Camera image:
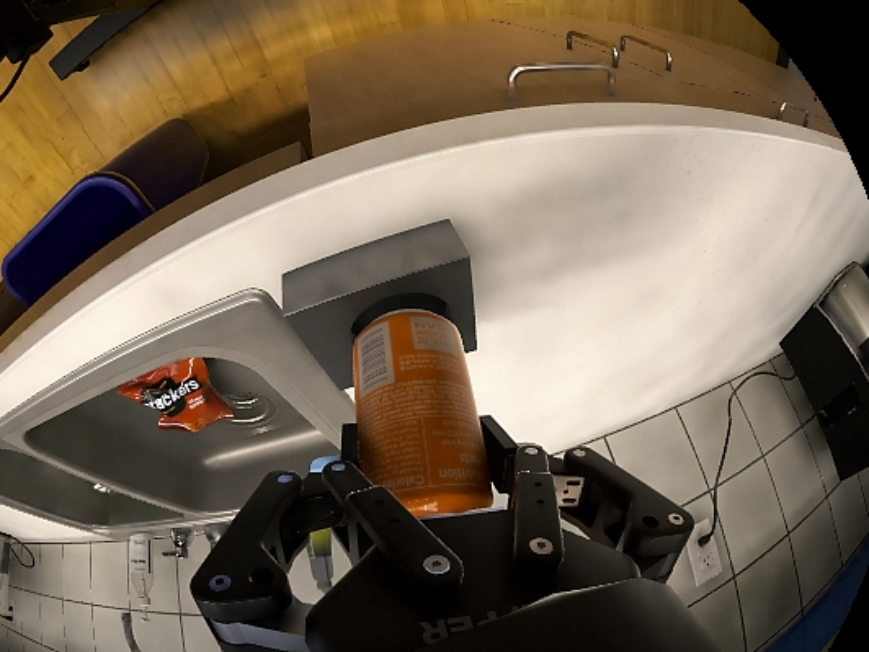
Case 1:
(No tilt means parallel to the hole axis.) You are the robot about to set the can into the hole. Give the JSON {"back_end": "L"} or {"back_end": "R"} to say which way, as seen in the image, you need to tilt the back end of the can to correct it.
{"back_end": "R"}
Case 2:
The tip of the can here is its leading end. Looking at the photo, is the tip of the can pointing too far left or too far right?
It's pointing too far right.
